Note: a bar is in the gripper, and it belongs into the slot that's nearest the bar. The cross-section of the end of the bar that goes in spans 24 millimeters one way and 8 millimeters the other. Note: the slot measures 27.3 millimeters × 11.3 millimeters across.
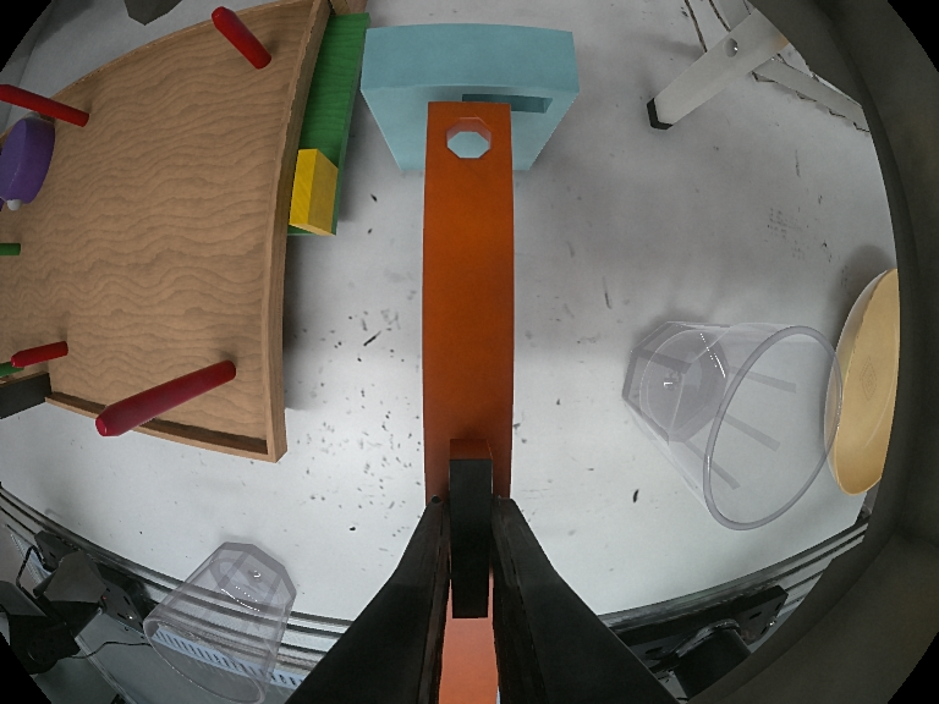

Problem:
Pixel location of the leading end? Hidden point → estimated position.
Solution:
(468, 108)
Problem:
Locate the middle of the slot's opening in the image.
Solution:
(506, 103)
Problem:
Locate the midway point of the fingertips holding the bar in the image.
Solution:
(469, 514)
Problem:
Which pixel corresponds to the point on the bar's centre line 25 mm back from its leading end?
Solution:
(468, 180)
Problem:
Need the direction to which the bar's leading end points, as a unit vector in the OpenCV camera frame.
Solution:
[0.00, -1.00, -0.07]
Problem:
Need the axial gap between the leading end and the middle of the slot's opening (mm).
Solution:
3.5
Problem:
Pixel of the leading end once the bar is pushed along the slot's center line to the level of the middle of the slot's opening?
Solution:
(468, 98)
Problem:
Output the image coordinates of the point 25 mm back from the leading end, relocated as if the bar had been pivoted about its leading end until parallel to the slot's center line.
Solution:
(469, 183)
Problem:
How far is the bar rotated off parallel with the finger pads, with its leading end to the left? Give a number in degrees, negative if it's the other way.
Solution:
0
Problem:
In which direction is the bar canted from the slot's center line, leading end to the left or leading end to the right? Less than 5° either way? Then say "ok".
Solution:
ok
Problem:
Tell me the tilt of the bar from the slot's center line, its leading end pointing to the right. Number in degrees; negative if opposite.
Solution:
0
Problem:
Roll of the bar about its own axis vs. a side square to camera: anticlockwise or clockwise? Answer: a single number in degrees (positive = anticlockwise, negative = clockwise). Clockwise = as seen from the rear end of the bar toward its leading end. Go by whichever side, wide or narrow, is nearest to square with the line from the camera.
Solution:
-2
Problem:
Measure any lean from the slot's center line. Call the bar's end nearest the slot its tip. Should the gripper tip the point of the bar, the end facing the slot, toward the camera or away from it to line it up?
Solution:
Toward the camera
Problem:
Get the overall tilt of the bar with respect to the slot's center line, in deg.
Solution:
6
